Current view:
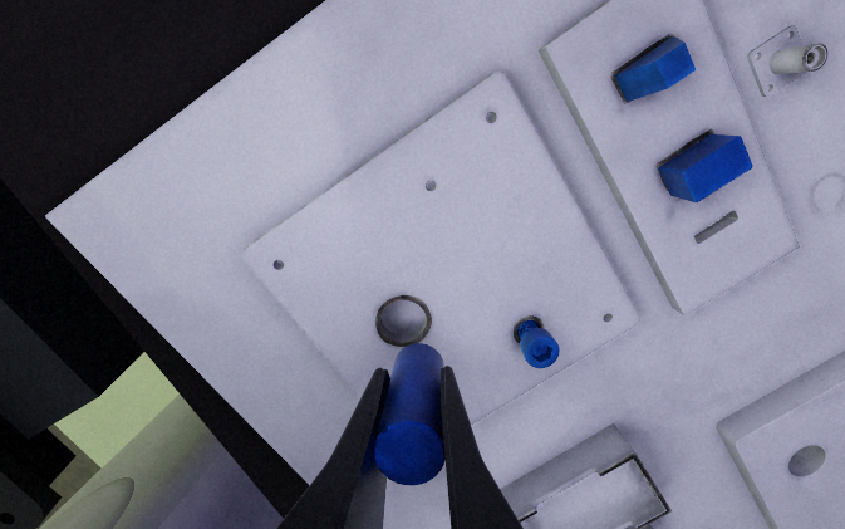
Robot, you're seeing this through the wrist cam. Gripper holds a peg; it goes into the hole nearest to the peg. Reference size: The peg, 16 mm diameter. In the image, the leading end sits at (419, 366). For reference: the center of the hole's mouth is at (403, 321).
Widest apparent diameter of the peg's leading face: 50 px
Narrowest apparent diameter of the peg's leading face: 47 px
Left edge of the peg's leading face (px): (393, 368)
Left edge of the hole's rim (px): (380, 324)
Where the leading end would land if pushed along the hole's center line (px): (413, 323)
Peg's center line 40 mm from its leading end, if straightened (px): (429, 448)
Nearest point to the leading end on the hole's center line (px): (407, 364)
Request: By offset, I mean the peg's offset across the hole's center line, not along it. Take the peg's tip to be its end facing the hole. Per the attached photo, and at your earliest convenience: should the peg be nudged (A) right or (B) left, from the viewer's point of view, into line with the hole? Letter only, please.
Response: B
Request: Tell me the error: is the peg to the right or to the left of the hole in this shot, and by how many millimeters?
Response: To the right, 3.7 millimeters
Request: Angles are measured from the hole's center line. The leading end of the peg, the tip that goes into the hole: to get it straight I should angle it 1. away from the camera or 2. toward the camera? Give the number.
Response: 2
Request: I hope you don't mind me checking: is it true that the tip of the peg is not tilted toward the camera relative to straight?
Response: Yes
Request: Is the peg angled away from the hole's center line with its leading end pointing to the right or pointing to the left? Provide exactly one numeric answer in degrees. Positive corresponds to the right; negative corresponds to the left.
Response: +5.6
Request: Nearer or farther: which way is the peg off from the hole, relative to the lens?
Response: Farther
